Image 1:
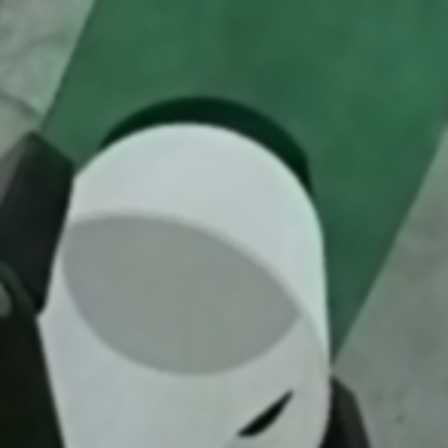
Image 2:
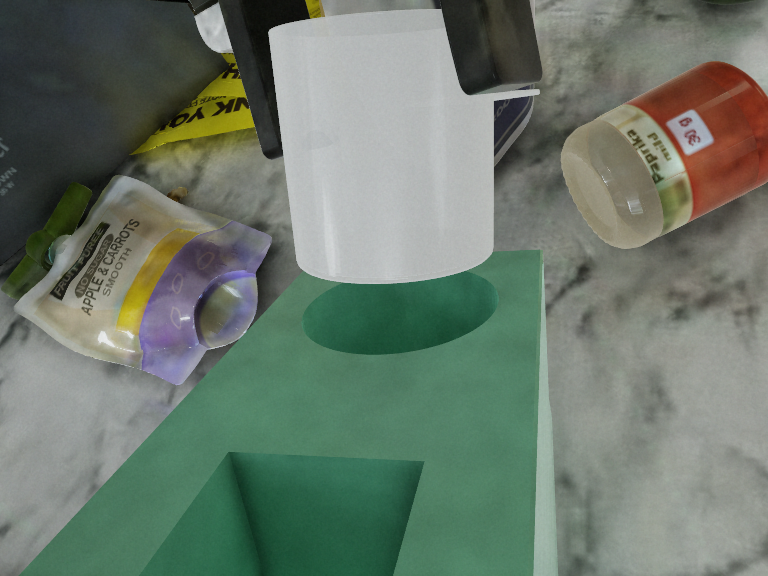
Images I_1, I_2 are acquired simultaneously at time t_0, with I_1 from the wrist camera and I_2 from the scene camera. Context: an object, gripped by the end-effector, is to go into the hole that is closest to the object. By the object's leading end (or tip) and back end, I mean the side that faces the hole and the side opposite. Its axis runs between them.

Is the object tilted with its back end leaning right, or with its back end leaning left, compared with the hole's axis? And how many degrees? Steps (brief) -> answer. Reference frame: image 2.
Leading end at (394, 255)
30 mm back along its center line: (386, 120)
If it were straight, that would be at (376, 122)
The difference has a component of 10.1 px right
At about 4.7 px/mm, that's 10.1 / 4.7 = 2.1 mm
Its back end leans asin(2.1 / 30) = 4° that way, so its leading end points left
Answer: 4° right
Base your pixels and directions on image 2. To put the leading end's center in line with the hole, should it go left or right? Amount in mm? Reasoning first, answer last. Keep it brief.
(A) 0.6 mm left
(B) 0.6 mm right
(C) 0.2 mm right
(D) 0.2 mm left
Leading end at (394, 255), hole at (399, 304)
Gap along the axis ≈ 11.5 mm
Pushed straight in, it lands at (401, 300)
Its miss has a component of 2.7 px right
Scale that way ≈ 4.25 px/mm
Offset = 2.7 / 4.25 = 0.6 mm
Answer: A
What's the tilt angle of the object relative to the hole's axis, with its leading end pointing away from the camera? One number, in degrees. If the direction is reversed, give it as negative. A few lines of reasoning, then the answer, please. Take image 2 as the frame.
Leading end at (394, 255)
30 mm back along its center line: (386, 120)
If it were straight, that would be at (376, 122)
The difference has a component of 1.5 px away from the camera
At about 0.63 px/mm, that's 1.5 / 0.63 = 2.4 mm
Its back end leans asin(2.4 / 30) = 5° that way, so its leading end points towards the camera
Answer: -5
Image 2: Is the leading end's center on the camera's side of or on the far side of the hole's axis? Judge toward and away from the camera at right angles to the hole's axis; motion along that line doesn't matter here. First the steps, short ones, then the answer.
Image 2: leading end at (394, 255), hole at (399, 304)
Image 1: leading end at (187, 255), hole at (195, 228)
Let g be the gap along the axis, d the offset away from image 2's camera, and s the offset to the right in image 2
s ≈ 0.6 mm
In image 2 it looks 11.3 mm out along the axis: 0.91 g + 0.41 d = 11.3
In image 1 it looks 4.7 mm out along the axis: 0.25 g + 0.97 d - 0.01 s = 4.7
Solving: g = 11.6 mm, d = 1.9 mm
Answer: far side
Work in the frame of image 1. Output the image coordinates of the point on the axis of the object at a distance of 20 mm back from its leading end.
(170, 301)
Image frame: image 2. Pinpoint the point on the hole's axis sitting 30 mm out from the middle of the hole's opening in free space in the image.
(381, 178)
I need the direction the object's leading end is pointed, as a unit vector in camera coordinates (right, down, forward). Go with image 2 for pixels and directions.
[0.07, 0.95, 0.31]
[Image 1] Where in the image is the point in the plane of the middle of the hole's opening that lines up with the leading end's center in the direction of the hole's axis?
(190, 237)
